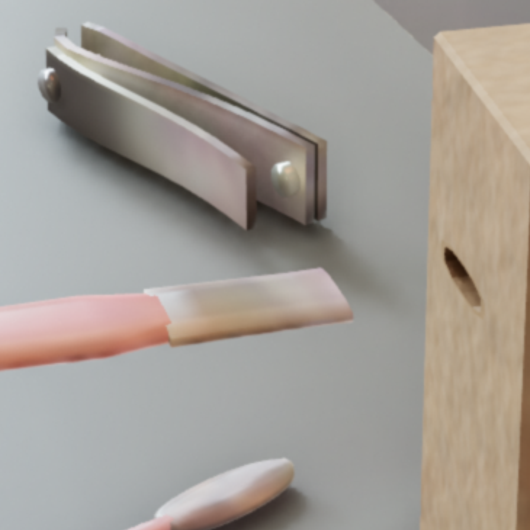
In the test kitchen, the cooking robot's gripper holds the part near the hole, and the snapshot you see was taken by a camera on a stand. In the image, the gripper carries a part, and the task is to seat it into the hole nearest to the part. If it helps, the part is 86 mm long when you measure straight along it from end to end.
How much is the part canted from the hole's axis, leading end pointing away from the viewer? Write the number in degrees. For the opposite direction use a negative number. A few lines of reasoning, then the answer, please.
If it were straight, the part would be seen about 76° from end-on
It's seen about 75° from end-on
Its back end leans 76 - 75 = 1° toward the viewer, so its leading end points away from the viewer
Answer: +1

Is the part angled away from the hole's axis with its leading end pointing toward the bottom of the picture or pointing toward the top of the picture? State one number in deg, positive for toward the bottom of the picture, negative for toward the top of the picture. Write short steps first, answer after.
Leading end at [337, 294]
20 mm back along its center line: [87, 326]
If it were straight, that would be at [86, 324]
The difference has a component of 2.1 px toward the bottom of the picture
At about 13.0 px/mm, that's 2.1 / 13.0 = 0.2 mm
Its back end leans asin(0.2 / 20) = 1° that way, so its leading end points toward the top of the picture
Answer: -1

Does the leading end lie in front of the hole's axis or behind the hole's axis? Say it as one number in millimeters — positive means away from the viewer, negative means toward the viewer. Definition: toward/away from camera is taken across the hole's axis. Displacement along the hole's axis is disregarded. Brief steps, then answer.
Leading end at [337, 294], hole at [462, 279]
Gap along the axis ≈ 11.4 mm
Pushed straight in, it lands at [475, 278]
Its miss has a component of 13.1 px toward the viewer
Scale that way ≈ 3.5 px/mm
Offset = 13.1 / 3.5 = 3.7 mm
Answer: -3.7

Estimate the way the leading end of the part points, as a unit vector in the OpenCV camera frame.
[0.93, -0.13, 0.34]

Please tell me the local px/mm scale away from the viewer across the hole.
3.5

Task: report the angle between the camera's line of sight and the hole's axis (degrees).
74
